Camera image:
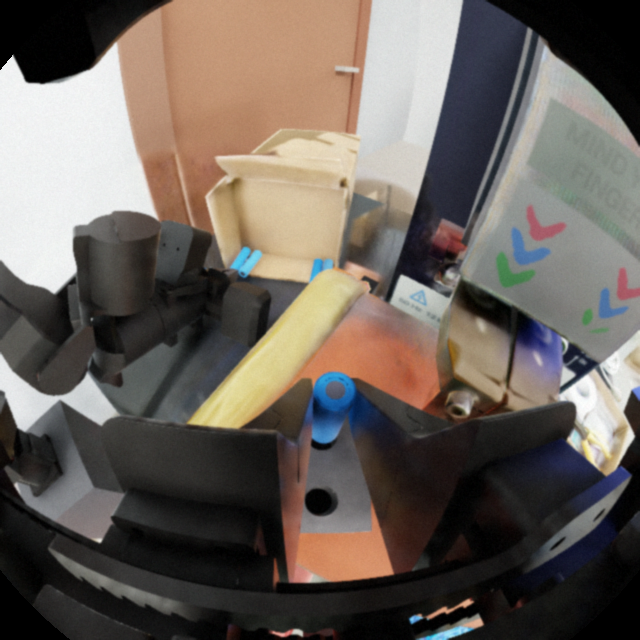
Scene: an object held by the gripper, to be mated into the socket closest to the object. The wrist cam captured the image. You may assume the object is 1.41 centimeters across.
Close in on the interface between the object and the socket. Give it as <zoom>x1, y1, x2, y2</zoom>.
<zoom>280, 370, 380, 470</zoom>
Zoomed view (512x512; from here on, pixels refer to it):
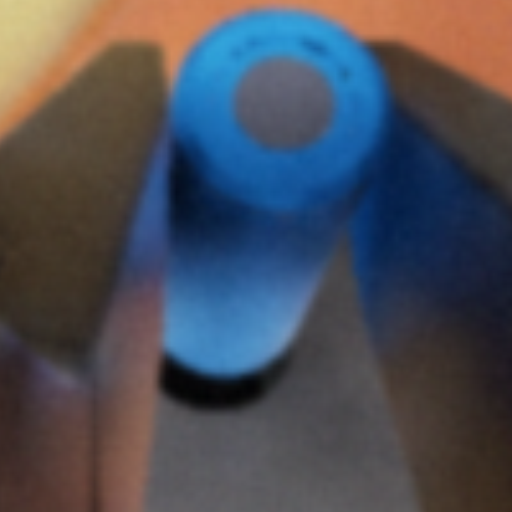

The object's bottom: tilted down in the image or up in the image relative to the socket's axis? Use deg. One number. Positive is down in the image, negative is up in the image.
0

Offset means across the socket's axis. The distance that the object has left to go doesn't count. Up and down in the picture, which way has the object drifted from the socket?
Up

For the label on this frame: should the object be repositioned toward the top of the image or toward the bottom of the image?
Bottom

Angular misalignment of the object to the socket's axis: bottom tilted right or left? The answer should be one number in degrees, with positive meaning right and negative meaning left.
0

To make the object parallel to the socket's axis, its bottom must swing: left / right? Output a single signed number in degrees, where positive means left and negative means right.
0
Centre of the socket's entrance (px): (214, 334)
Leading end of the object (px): (223, 306)
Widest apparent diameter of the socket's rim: 161 px
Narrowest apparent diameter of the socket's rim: 150 px
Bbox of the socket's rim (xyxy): [134, 260, 293, 411]
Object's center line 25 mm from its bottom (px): (247, 224)
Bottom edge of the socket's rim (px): (214, 411)
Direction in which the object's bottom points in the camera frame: [-0.06, 0.61, 0.79]

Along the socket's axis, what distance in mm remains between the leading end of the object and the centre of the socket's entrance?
Hard to tell from nearly end-on: about 0 to 2 mm. A look from the side would settle it.
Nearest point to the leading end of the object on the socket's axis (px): (214, 334)
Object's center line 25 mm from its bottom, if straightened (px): (246, 225)
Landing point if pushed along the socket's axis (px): (223, 306)
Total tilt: 0°
